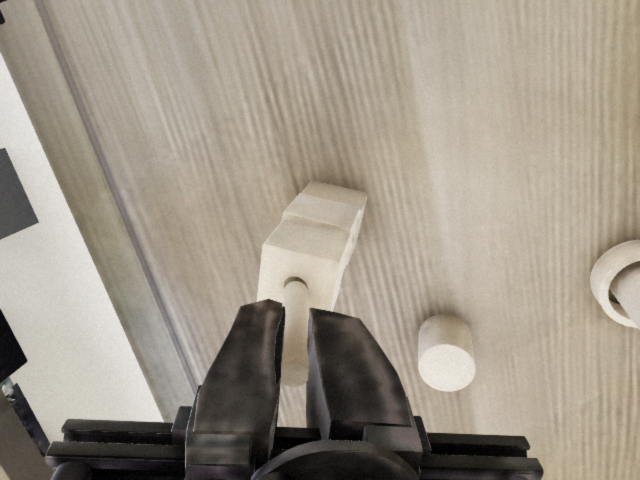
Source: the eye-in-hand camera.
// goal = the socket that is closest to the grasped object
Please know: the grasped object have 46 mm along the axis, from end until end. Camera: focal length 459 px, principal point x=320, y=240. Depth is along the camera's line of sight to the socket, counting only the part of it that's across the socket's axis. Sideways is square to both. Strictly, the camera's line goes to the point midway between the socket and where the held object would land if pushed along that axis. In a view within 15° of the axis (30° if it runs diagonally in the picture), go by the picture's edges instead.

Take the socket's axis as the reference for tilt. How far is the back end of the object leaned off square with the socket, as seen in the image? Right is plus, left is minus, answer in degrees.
13°
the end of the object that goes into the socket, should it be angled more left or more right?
right
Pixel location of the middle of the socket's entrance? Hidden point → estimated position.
x=295, y=287
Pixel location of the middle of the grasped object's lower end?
x=295, y=290
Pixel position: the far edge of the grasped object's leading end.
x=290, y=300
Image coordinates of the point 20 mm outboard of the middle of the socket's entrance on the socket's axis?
x=280, y=316
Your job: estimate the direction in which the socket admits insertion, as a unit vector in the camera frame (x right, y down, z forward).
[0.21, -0.39, 0.90]
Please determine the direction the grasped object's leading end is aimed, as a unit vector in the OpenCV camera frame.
[-0.04, -0.40, 0.92]
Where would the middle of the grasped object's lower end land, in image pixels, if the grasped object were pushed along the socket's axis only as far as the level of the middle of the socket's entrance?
x=297, y=287
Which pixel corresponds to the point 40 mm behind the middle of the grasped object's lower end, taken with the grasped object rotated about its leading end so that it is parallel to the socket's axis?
x=259, y=357
